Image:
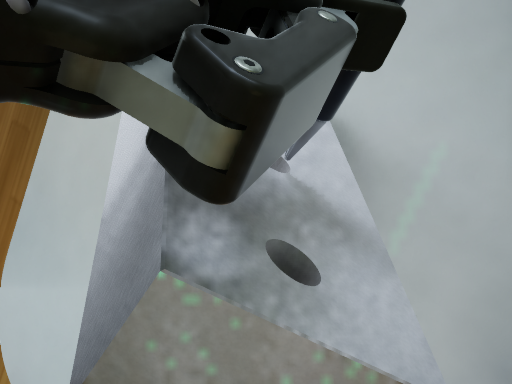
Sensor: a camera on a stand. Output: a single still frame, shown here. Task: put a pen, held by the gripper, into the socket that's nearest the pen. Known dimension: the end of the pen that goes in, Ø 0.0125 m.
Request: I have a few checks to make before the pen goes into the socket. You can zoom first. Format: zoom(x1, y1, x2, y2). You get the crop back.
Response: zoom(220, 100, 340, 220)
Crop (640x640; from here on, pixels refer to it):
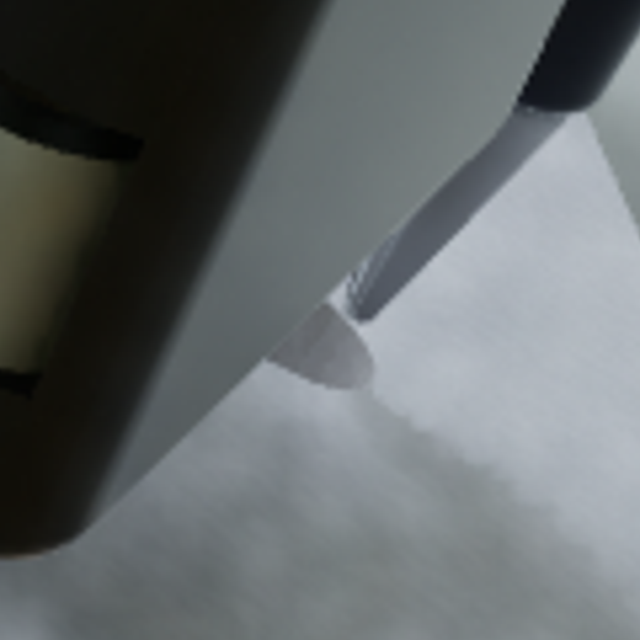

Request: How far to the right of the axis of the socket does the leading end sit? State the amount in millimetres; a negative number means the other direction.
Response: +5.5

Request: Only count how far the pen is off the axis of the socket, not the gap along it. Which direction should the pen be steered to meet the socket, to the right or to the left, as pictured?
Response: It should be steered to the left.

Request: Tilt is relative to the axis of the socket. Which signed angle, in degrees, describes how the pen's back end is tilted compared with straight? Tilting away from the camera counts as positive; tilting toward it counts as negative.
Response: -6°

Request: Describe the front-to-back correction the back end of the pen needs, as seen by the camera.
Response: Leaning away from the camera

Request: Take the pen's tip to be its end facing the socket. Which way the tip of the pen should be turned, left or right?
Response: It should be turned to the left.

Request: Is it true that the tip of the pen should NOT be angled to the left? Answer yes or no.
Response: no

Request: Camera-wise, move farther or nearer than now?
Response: Farther

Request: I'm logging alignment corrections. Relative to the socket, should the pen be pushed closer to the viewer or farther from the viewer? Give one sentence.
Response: It should be pushed farther from the viewer.
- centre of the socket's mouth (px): (261, 301)
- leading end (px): (355, 316)
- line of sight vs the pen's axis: 67 degrees
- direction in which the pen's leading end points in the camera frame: [-0.45, 0.77, 0.45]
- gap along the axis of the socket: 4.2 mm
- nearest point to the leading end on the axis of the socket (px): (296, 251)
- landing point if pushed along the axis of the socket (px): (318, 367)
